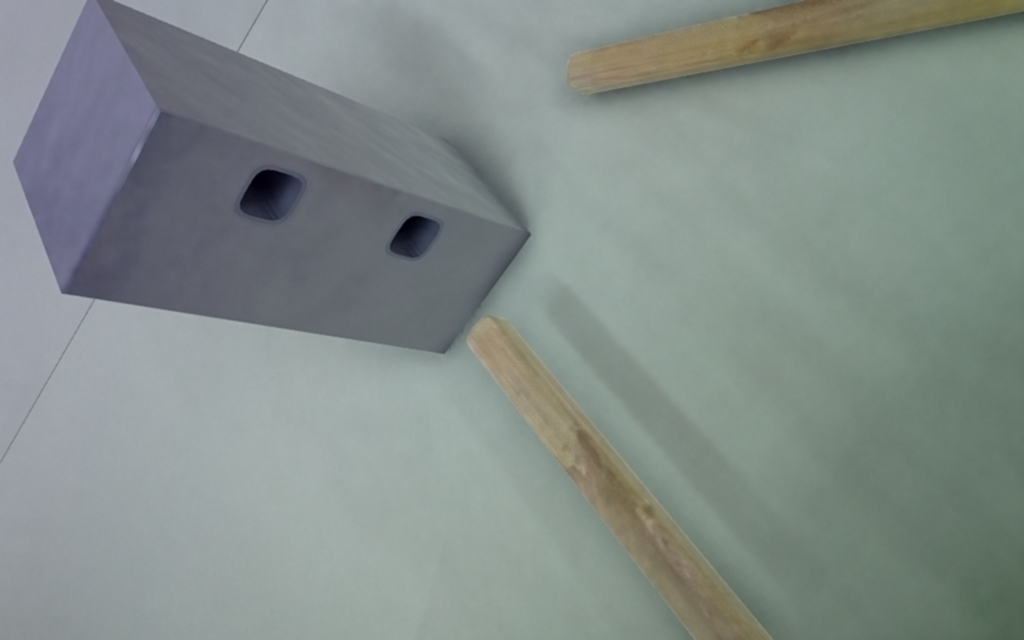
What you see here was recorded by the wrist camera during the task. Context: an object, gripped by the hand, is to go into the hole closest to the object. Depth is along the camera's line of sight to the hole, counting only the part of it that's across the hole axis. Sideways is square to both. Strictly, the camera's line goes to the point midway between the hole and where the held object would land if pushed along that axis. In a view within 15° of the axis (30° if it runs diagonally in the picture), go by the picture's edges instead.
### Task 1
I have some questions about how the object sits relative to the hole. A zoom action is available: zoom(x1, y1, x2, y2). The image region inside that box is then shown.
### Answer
zoom(330, 170, 600, 440)
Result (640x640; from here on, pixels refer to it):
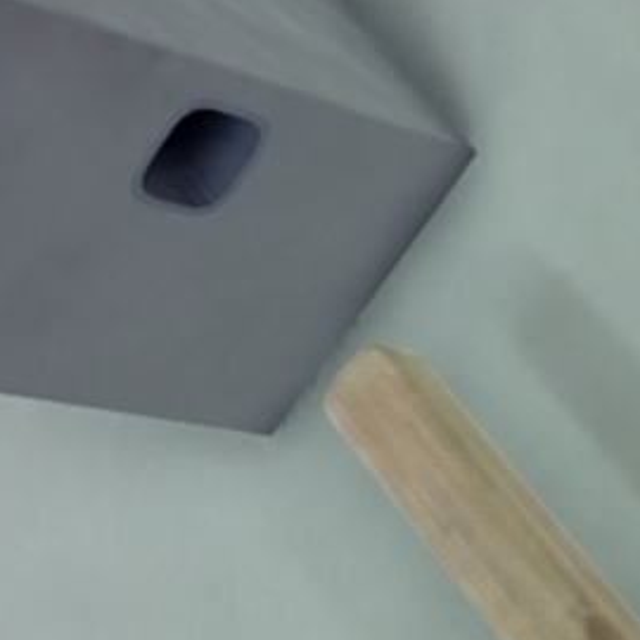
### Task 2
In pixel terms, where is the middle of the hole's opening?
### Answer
(201, 159)
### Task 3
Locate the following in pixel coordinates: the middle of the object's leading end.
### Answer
(363, 373)
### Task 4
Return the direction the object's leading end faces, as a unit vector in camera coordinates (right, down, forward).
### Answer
[-0.53, -0.64, 0.56]
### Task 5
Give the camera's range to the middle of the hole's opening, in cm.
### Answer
17.5 cm
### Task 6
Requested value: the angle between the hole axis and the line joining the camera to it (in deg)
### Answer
48
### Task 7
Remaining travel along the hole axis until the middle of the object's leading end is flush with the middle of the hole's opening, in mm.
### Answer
23.4 mm
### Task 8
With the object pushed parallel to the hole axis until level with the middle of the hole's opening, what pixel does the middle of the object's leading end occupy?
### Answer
(224, 190)
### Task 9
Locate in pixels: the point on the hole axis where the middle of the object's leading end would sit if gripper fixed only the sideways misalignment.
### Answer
(342, 343)
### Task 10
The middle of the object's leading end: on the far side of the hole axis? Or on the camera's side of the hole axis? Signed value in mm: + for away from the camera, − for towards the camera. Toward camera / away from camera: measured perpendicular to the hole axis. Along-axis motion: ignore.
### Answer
4.8
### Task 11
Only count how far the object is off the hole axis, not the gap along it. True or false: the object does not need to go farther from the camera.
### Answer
True
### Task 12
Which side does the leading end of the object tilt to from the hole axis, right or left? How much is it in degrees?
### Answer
1° left
